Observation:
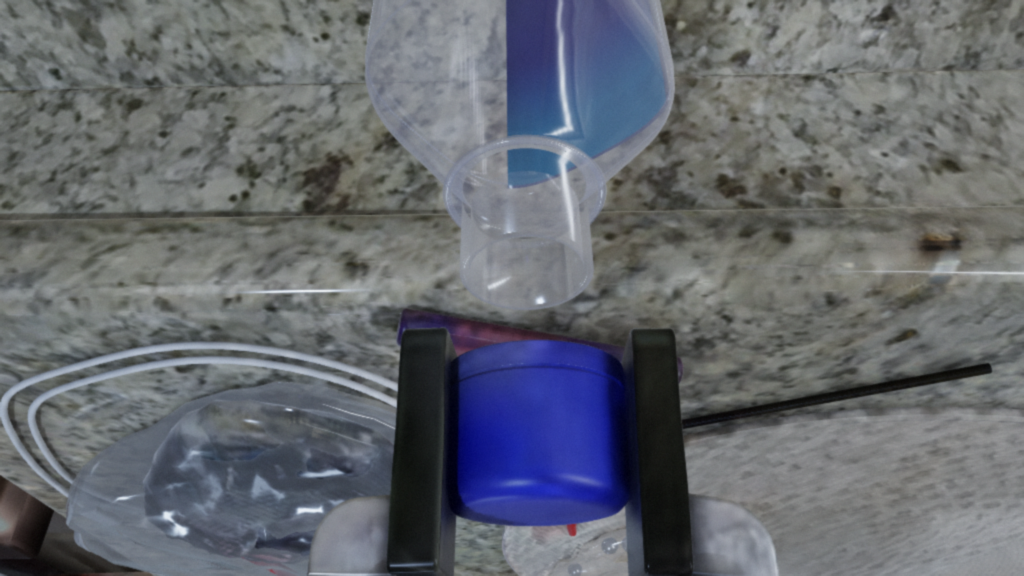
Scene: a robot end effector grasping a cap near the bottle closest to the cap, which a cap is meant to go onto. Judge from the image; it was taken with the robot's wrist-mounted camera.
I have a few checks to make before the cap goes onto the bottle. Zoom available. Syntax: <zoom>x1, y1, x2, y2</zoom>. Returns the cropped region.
<zoom>340, 110, 760, 530</zoom>
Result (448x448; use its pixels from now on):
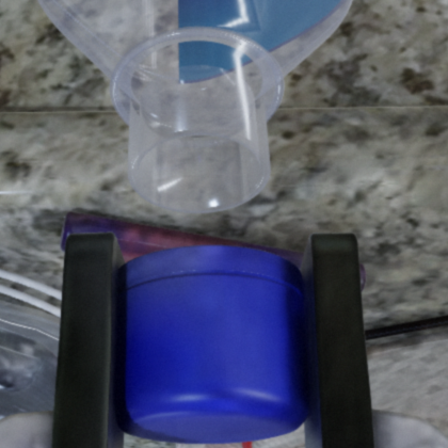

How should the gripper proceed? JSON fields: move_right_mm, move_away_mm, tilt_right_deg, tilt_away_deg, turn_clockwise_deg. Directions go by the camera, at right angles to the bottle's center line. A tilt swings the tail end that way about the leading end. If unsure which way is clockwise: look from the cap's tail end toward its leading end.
{"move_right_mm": -0.9, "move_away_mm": -0.5, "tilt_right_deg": 0, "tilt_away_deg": -8, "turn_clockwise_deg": 0}

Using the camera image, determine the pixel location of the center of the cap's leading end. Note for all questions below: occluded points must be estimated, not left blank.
x=206, y=281

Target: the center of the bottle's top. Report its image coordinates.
x=199, y=174

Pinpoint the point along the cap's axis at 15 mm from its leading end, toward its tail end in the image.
x=208, y=373

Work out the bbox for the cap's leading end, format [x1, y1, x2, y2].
[111, 243, 301, 311]

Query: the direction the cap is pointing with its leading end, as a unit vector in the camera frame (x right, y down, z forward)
[-0.01, -0.89, 0.45]

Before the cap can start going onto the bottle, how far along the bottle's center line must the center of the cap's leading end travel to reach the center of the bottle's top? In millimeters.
21.1 mm

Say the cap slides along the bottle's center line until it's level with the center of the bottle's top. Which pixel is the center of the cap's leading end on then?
x=204, y=176
